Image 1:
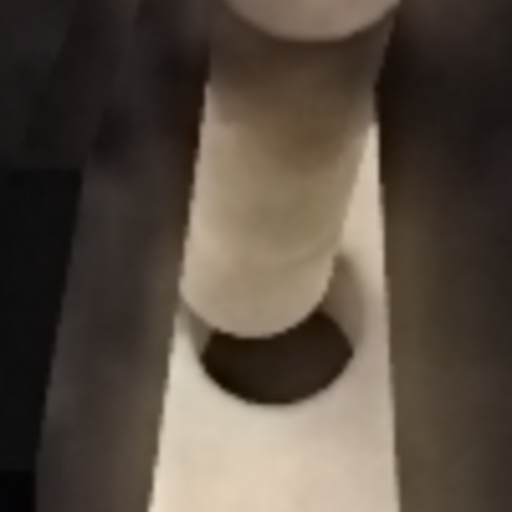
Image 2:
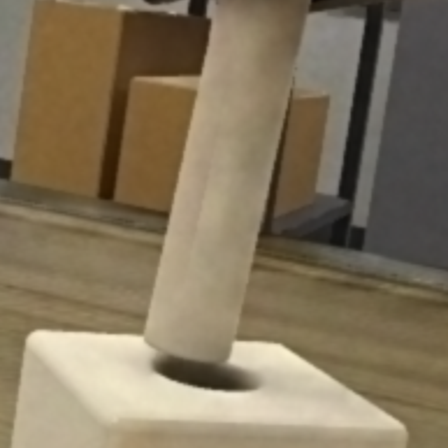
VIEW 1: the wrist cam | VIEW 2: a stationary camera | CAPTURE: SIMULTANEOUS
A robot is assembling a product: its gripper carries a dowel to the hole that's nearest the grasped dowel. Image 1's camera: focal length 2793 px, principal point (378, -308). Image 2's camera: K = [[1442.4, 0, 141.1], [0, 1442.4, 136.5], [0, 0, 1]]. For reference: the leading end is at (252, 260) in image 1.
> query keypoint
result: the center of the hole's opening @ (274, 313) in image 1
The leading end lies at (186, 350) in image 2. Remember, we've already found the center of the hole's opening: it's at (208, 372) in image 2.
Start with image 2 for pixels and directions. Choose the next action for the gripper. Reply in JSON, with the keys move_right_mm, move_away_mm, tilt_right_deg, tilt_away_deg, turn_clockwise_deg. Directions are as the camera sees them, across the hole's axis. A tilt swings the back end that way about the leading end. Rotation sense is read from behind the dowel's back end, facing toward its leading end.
{"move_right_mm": 2.5, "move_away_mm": -1.5, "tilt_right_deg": -4, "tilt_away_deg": -2, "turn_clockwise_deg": 0}
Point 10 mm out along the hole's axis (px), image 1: (271, 262)
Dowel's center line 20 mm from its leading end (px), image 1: (272, 149)
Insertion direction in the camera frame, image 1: [-0.02, 0.47, 0.88]
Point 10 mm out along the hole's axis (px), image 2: (223, 274)
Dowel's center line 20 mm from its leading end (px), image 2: (229, 155)
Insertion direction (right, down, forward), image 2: [-0.14, 0.98, 0.10]
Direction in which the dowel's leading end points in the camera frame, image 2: [-0.21, 0.97, 0.08]
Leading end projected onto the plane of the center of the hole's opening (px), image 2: (183, 365)
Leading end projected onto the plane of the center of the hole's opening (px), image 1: (252, 268)
